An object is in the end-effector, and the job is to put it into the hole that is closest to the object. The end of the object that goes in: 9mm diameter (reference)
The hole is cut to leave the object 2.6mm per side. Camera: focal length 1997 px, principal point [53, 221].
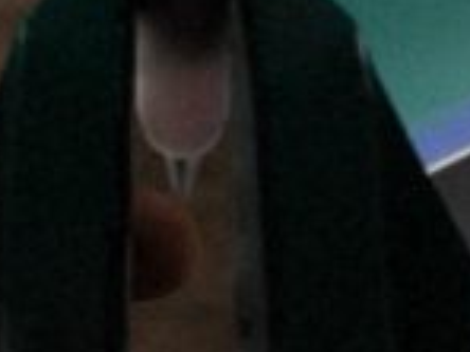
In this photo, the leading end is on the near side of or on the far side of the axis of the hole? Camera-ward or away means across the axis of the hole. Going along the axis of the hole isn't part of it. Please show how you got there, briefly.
Leading end at [182, 197], hole at [138, 244]
Gap along the axis ≈ 5.8 mm
Pushed straight in, it lands at [178, 220]
Its miss has a component of 29.0 px to the far side
Scale that way ≈ 7.85 px/mm
Offset = 29.0 / 7.85 = 3.7 mm
Answer: Far side
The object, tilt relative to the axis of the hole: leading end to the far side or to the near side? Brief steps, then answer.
If it were straight, the object would be seen about 28° from end-on
It's seen about 19° from end-on
Its rear end leans 28 - 19 = 9° to the near side, so its leading end points to the far side
Answer: Far side
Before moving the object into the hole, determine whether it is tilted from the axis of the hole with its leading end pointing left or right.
Right
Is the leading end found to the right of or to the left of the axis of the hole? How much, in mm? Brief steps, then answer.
Leading end at [182, 197], hole at [138, 244]
Gap along the axis ≈ 5.8 mm
Pushed straight in, it lands at [178, 220]
Its miss has a component of 36.4 px right
Scale that way ≈ 8.83 px/mm
Offset = 36.4 / 8.83 = 4.1 mm
Answer: 4.1 mm right
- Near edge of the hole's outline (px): [129, 300]
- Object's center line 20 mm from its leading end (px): [182, 132]
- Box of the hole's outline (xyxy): [75, 188, 201, 301]
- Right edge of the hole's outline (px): [200, 253]
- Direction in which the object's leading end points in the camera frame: [0.06, 0.32, 0.95]
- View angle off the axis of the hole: 27°
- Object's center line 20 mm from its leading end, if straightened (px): [197, 106]
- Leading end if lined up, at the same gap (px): [141, 220]
